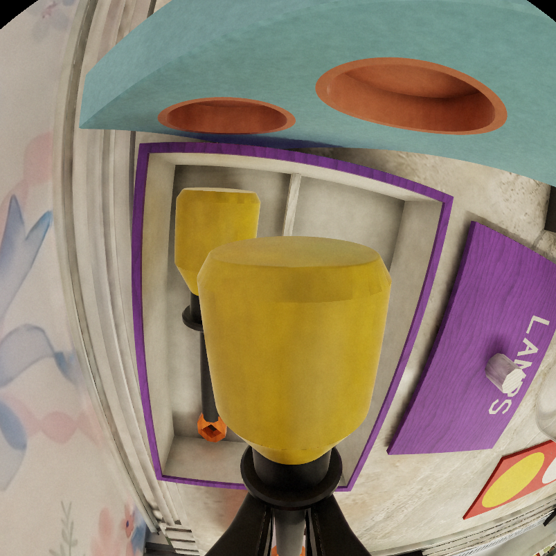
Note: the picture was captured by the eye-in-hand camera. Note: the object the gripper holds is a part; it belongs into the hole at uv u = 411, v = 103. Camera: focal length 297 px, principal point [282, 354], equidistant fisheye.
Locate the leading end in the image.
[294, 247]
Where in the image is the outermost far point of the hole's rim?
[400, 125]
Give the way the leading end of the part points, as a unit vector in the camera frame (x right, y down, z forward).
[-0.01, -0.86, -0.51]
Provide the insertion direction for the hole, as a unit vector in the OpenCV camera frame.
[0.07, -0.88, -0.47]
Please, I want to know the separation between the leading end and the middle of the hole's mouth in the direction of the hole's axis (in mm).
36.0 mm
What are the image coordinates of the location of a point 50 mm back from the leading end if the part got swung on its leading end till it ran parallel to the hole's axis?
[276, 451]
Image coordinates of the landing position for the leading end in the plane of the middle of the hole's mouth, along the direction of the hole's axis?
[309, 61]
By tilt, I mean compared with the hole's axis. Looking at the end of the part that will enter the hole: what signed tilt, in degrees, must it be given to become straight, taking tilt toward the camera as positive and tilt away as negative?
-4°
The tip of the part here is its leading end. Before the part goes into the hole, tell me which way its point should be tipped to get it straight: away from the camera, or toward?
Away
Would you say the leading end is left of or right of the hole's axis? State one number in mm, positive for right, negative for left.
-20.1
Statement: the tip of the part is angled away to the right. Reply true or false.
false
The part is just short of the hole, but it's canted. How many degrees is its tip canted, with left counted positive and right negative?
+4°
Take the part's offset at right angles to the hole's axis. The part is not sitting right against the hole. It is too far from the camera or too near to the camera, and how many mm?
Too near to the camera, by 15.9 mm.
